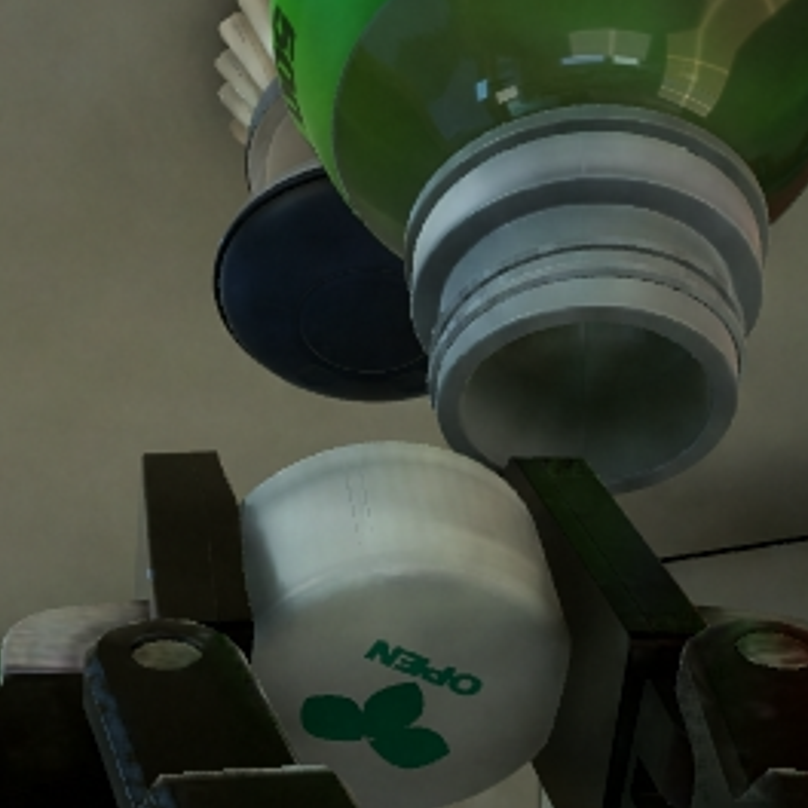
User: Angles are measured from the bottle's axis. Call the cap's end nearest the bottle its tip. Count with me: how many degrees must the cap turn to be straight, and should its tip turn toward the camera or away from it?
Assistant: 13 degrees, toward the camera.
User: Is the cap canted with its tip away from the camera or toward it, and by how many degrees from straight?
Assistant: Tip away from the camera, 13°
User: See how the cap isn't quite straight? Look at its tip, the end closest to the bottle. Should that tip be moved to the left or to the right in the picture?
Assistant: Right
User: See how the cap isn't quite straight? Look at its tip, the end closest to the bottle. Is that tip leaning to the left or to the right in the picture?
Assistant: Left
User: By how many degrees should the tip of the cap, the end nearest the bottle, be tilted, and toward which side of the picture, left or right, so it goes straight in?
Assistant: 11° to the right
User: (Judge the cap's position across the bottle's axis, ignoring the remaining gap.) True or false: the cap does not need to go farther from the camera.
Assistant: True
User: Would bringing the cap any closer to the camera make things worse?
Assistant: No
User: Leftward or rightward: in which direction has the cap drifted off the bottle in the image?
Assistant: Leftward
